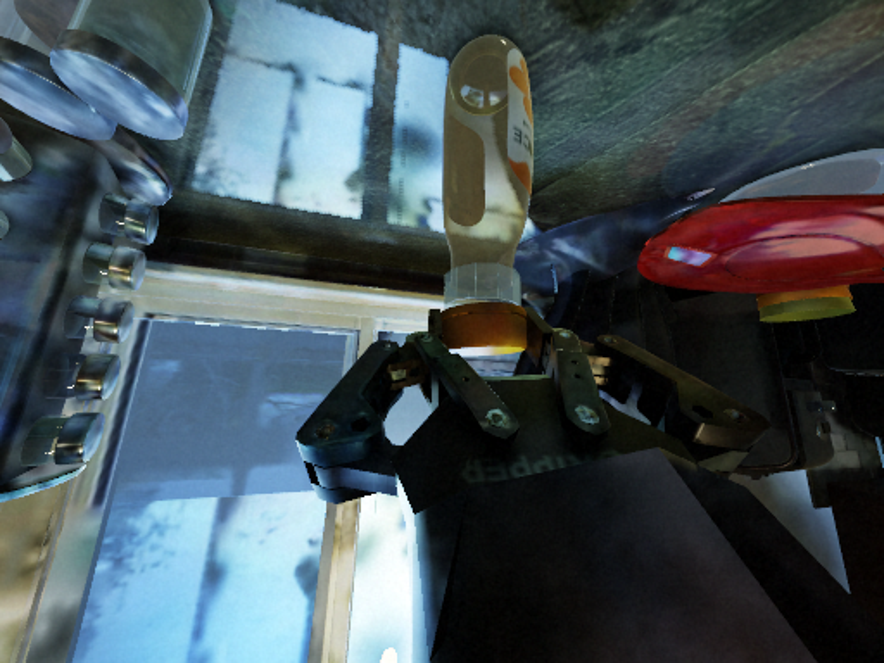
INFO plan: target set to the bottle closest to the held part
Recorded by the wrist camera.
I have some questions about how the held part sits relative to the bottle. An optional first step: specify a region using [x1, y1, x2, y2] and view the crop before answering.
[380, 230, 560, 410]
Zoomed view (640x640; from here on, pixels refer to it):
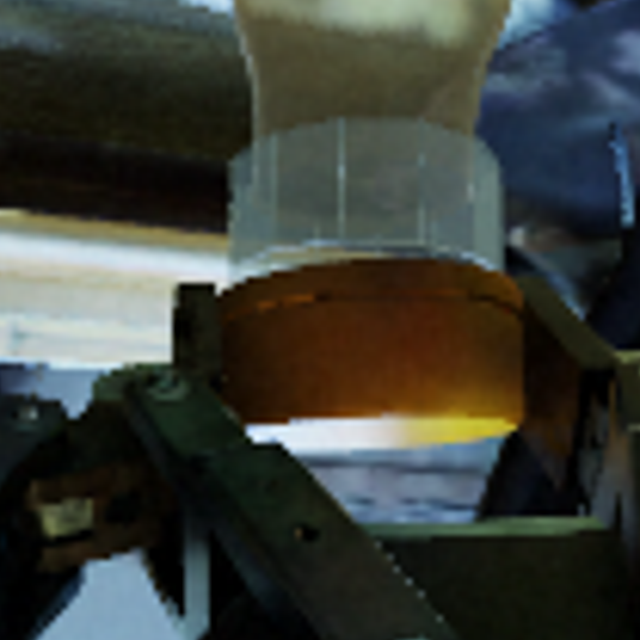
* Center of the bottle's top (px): (360, 283)
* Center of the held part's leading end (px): (359, 302)
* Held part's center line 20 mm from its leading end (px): (364, 414)
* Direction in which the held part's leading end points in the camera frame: [-0.02, -0.98, 0.20]
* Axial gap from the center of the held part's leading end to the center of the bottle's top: 4 mm
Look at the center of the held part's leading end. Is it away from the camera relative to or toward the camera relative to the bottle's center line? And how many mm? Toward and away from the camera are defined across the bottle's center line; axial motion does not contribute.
Unclear from this view: somewhere between 10 mm toward and 7 mm away. A closer look or another angle would help.
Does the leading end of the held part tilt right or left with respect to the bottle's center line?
Left
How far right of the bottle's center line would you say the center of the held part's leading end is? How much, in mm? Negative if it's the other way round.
0
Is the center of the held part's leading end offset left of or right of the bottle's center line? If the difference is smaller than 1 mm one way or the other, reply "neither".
neither
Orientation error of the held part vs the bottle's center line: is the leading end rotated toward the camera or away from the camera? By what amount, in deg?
0°
